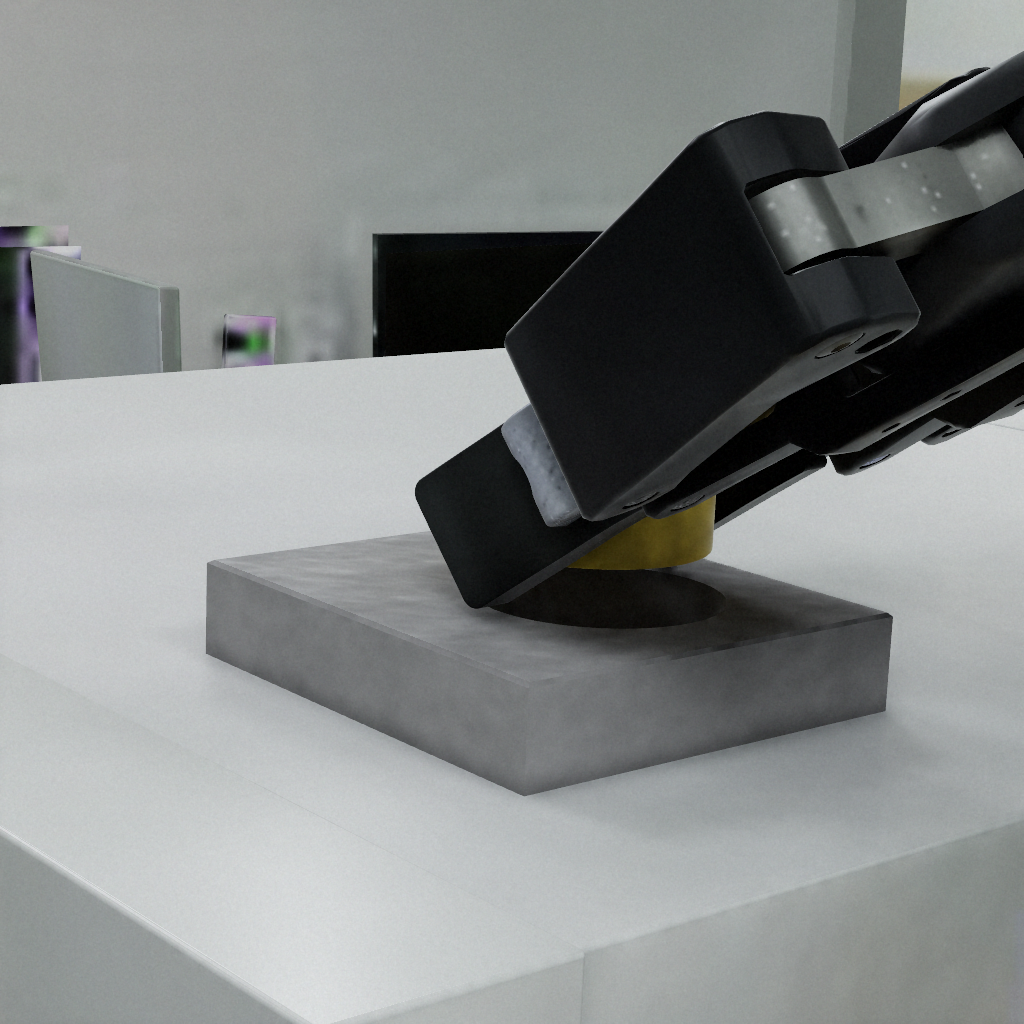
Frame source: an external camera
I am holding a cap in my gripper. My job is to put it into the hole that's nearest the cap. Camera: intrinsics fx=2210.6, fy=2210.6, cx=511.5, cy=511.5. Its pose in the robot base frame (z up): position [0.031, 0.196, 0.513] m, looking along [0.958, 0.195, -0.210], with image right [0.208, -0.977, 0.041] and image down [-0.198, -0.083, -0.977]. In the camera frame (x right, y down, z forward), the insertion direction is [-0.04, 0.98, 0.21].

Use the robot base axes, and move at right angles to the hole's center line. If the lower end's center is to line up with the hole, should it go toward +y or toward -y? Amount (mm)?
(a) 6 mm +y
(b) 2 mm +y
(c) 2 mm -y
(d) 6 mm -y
c
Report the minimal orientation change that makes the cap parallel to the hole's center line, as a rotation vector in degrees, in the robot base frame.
[0, -1, 0]
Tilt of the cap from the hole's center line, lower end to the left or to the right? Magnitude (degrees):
0°
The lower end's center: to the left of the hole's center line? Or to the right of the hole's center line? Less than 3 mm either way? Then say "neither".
neither
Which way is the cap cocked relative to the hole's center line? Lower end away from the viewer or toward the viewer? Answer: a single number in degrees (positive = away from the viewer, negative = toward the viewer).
-1
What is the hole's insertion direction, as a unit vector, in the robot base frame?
[0.00, 0.00, -1.00]
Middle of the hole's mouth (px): (598, 594)
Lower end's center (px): (589, 542)
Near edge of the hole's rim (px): (597, 627)
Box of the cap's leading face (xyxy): [467, 516, 712, 570]
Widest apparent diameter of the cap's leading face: 246 px
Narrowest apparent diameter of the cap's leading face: 52 px
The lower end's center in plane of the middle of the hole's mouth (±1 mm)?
No
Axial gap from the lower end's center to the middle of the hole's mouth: 8 mm
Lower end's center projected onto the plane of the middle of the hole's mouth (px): (586, 593)
